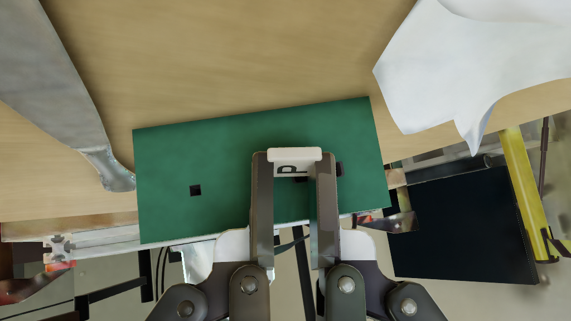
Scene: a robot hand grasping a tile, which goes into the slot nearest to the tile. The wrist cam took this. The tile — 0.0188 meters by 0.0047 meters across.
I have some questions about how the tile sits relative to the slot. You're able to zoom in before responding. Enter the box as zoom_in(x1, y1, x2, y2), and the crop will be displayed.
zoom_in(210, 90, 400, 280)
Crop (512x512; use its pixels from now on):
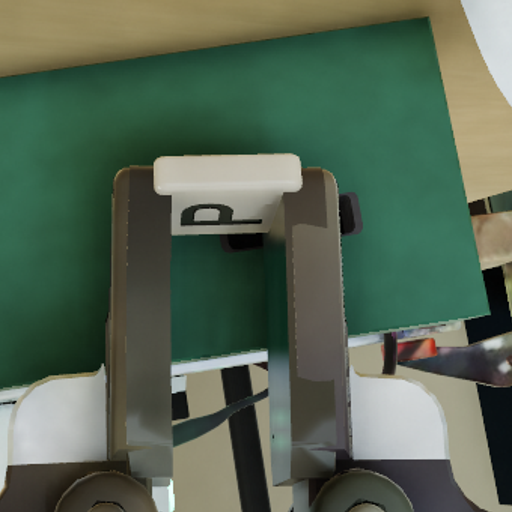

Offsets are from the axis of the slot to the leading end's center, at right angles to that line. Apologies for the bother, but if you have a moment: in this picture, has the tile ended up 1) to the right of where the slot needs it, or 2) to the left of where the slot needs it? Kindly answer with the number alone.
2

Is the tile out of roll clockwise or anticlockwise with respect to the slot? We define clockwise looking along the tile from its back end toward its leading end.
Clockwise

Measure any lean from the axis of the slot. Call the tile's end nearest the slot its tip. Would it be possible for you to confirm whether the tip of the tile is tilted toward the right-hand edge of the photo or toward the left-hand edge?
It is tilted toward the left-hand edge.

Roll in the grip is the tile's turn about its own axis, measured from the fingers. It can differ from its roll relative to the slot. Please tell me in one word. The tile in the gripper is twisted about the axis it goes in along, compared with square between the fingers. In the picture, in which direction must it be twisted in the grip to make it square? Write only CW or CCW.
CW

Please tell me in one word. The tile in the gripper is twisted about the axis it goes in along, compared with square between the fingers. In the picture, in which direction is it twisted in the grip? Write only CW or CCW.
CCW

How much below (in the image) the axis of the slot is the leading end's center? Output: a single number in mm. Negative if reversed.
+1.8

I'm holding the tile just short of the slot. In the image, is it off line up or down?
down

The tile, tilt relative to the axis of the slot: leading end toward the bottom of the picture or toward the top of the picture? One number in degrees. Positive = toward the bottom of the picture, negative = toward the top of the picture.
+10

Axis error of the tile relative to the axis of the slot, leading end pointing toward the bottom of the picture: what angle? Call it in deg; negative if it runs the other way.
+10
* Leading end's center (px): (218, 220)
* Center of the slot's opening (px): (290, 222)
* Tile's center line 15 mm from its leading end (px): (226, 181)
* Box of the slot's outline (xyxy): [223, 194, 356, 250]
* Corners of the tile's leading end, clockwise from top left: (152, 206), (281, 203), (284, 234), (153, 237)
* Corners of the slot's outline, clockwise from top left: (223, 213), (349, 194), (356, 232), (229, 250)
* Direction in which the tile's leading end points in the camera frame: [-0.06, 0.36, 0.93]
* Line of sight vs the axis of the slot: 11 degrees

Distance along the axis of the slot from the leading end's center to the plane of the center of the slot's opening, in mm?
Can't tell exactly from nearly end-on: roughly 5 to 21 mm. A look from the side would settle it.
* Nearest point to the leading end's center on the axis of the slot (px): (298, 207)
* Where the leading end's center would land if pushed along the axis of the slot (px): (216, 233)
